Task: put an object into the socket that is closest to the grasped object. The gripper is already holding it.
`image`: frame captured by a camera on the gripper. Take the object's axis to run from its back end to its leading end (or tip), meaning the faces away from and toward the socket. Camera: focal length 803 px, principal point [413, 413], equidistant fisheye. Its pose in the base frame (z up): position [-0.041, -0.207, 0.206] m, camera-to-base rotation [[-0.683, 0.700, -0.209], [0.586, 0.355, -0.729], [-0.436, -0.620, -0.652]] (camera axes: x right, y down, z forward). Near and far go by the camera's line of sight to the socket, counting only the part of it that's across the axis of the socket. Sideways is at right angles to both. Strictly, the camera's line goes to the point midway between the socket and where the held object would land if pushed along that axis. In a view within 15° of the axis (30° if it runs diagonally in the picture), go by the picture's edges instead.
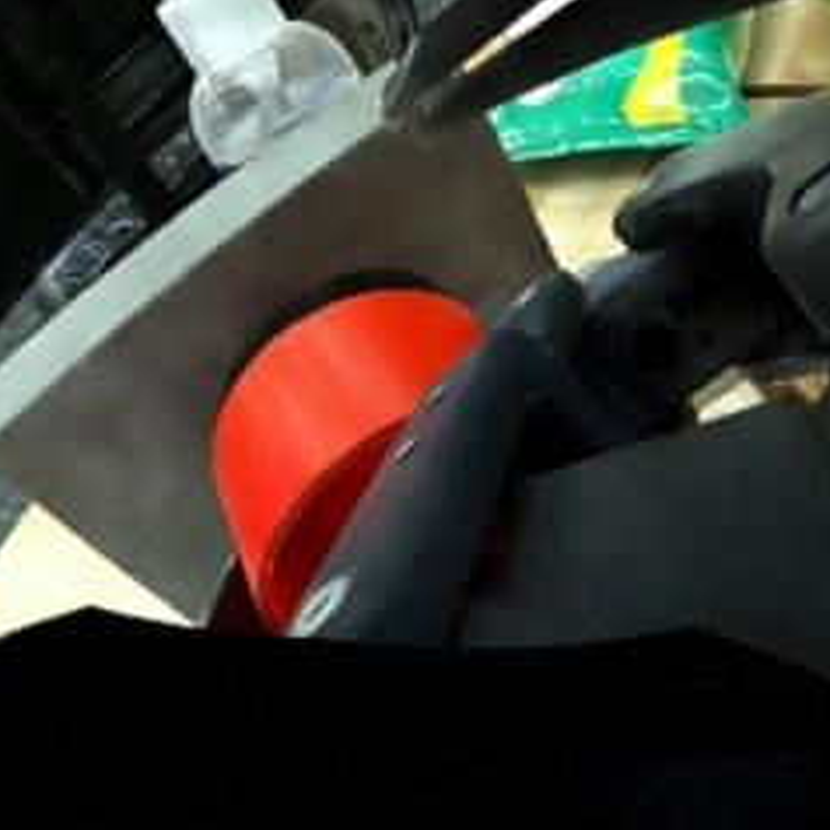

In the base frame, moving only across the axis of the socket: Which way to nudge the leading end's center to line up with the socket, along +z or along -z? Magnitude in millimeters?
9.3 mm -z

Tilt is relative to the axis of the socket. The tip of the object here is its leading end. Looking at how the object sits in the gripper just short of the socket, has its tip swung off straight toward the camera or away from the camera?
Its tip has swung 6° toward the camera.

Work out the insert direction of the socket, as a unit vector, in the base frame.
[-0.21, -0.98, 0.00]

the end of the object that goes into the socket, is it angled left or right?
right

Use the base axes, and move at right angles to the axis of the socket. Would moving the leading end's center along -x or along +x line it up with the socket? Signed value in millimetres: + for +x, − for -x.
-1.5

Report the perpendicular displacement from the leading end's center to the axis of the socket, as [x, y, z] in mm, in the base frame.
[-1.5, 0.3, -9.3]

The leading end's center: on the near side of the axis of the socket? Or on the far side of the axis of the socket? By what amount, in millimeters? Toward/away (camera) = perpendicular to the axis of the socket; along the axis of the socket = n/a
9.3 mm to the near side

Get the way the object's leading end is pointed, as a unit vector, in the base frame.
[-0.28, -0.96, 0.10]
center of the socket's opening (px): [359, 405]
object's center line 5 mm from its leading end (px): [373, 439]
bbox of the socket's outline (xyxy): [219, 269, 485, 522]
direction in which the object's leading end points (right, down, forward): [-0.42, -0.59, 0.69]
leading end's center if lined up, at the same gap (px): [392, 447]
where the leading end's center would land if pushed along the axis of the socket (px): [332, 381]
